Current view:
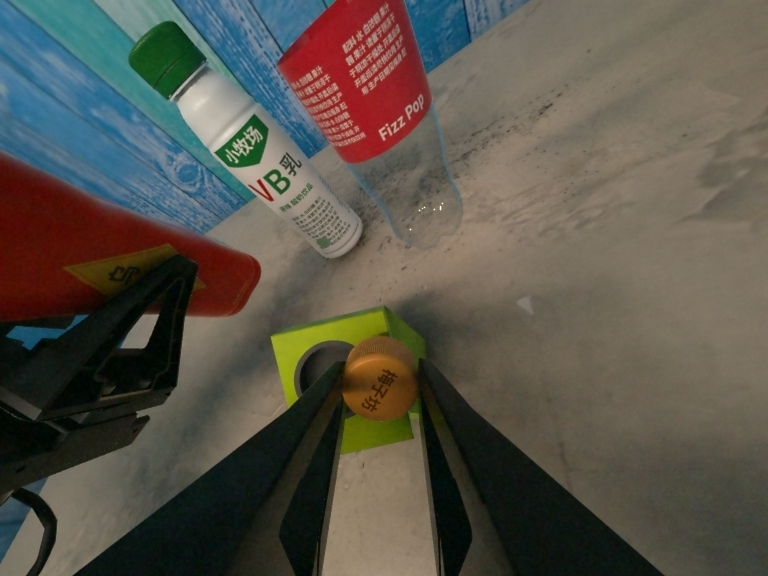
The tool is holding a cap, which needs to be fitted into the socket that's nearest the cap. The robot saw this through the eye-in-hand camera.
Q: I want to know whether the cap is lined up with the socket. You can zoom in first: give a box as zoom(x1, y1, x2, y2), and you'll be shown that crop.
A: zoom(240, 210, 530, 500)
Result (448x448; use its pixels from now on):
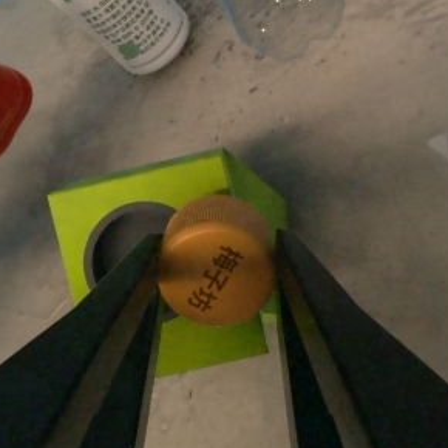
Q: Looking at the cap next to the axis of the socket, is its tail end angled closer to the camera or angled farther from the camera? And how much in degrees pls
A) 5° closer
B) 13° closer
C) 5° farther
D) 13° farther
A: D
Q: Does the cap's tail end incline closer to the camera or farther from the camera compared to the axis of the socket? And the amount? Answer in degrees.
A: farther, 13°
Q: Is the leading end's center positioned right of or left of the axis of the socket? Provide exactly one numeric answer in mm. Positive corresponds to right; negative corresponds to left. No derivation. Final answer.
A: 18.3
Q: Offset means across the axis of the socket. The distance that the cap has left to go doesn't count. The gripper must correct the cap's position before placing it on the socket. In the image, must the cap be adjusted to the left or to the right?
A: To the left
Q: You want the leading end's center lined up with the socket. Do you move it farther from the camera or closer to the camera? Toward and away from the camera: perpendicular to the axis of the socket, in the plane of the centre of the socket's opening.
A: farther
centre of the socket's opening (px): (145, 263)
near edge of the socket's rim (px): (162, 212)
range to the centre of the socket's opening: 12.0 cm
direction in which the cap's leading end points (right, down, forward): [0.02, -0.25, 0.97]
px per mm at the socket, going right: 3.3
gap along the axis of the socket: 7.7 mm
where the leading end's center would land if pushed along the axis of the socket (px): (218, 233)
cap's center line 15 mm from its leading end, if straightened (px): (216, 266)
